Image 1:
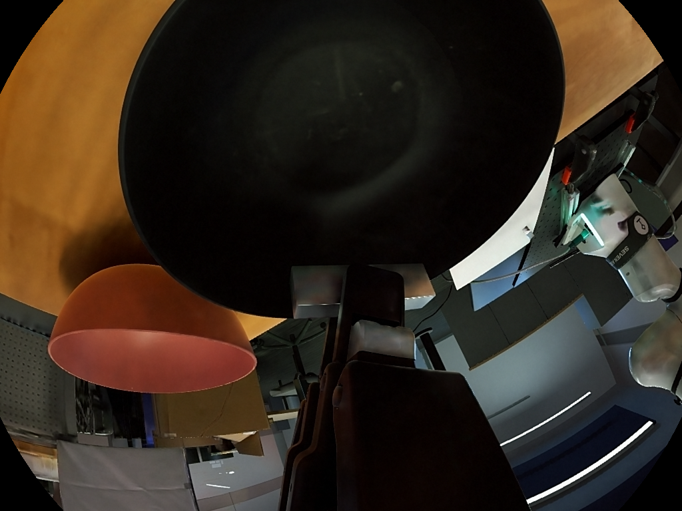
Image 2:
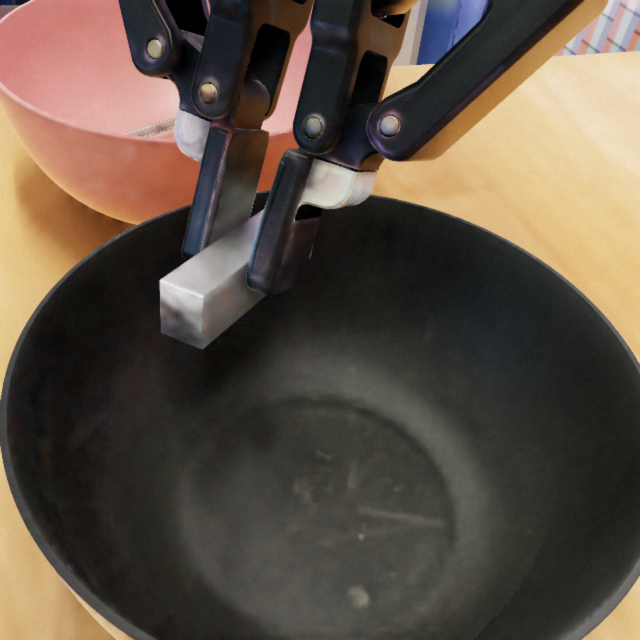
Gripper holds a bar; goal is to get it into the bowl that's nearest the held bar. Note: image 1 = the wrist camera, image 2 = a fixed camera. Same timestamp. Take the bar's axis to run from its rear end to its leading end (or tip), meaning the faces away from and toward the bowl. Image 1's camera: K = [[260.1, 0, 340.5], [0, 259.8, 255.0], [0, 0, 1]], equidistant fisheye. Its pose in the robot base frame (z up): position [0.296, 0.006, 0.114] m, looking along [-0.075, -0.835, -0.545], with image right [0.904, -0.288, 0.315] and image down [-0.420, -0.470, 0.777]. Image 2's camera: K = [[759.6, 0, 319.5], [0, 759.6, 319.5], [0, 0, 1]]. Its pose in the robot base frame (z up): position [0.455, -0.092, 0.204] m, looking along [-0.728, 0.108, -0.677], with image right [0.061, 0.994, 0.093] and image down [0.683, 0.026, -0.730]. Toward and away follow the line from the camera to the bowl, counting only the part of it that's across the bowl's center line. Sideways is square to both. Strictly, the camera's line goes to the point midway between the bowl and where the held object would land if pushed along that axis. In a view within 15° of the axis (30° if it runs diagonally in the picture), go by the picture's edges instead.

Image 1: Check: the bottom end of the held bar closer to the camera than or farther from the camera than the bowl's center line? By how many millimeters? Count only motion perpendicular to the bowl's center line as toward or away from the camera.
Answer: 24 mm farther

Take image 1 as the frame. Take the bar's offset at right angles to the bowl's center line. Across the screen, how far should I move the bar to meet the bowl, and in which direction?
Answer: 27 mm to the right

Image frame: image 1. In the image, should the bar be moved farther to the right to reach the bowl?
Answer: Yes

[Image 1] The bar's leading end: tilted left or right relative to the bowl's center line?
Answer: right
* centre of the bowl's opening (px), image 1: (402, 201)
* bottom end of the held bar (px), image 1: (359, 272)
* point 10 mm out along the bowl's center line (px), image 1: (416, 221)
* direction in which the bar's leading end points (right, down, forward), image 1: [-0.19, -0.82, 0.54]
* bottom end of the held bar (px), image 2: (242, 292)
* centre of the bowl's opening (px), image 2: (341, 367)
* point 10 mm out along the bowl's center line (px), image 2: (345, 340)
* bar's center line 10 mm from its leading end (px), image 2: (244, 261)
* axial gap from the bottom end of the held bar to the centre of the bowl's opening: 4 mm
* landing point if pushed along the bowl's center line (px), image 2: (242, 302)
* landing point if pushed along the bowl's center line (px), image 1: (356, 265)

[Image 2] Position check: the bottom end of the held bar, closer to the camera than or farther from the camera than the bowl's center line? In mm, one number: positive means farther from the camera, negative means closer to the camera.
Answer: 22

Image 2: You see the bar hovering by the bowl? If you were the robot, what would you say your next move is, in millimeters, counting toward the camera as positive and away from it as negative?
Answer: +22 mm

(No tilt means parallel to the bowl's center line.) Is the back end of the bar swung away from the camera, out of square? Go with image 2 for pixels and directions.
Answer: Yes

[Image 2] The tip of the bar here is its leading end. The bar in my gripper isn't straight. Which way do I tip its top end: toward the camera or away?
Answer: Toward the camera.
